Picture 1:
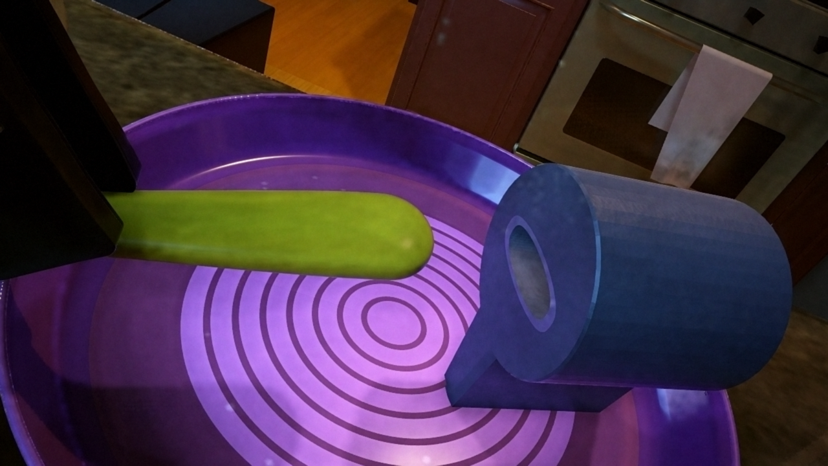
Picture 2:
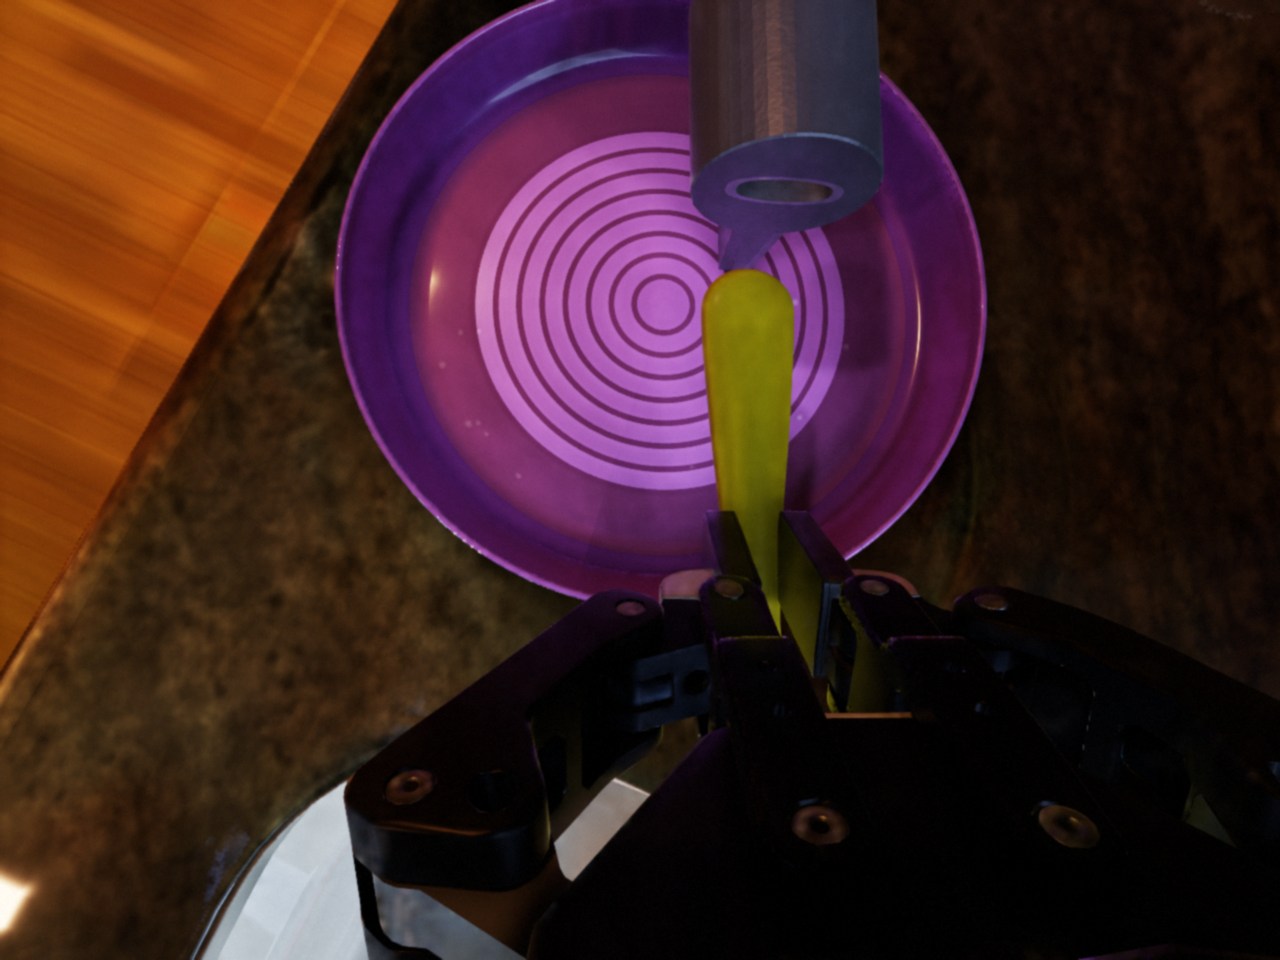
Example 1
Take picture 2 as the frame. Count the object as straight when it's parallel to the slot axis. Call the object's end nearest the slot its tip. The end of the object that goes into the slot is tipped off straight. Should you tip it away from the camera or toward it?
away
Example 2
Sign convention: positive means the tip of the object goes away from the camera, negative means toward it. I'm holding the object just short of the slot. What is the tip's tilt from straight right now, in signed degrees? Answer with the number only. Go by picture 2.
-6
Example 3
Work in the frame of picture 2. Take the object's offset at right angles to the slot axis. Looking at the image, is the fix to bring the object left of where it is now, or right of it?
The fix is to bring it right.
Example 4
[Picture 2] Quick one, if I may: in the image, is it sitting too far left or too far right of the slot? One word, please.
left
